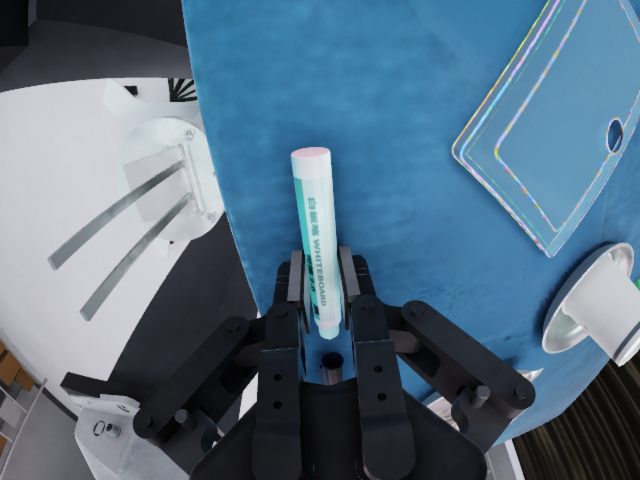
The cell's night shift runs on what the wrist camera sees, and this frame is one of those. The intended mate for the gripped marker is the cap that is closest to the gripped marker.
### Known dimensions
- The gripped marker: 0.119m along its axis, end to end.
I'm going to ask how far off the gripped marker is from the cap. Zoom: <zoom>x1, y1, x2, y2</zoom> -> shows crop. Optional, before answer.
<zoom>260, 270, 390, 400</zoom>
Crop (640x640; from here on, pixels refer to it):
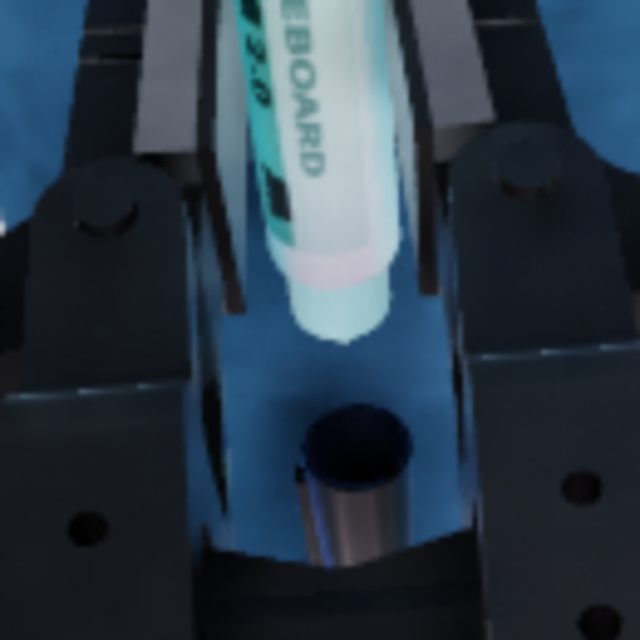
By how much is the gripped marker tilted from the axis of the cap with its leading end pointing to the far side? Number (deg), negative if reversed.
3
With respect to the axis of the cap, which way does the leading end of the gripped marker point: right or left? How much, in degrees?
0°
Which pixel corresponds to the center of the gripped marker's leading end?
(344, 337)
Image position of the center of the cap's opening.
(356, 446)
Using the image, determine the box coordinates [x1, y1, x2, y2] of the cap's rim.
[309, 409, 404, 484]
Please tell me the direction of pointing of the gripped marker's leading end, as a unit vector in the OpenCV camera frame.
[0.09, 0.83, 0.54]
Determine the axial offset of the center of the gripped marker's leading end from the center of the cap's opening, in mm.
27.6 mm
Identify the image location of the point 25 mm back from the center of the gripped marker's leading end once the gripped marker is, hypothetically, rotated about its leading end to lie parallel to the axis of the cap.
(329, 204)
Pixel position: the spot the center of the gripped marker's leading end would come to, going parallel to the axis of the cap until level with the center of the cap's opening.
(357, 455)
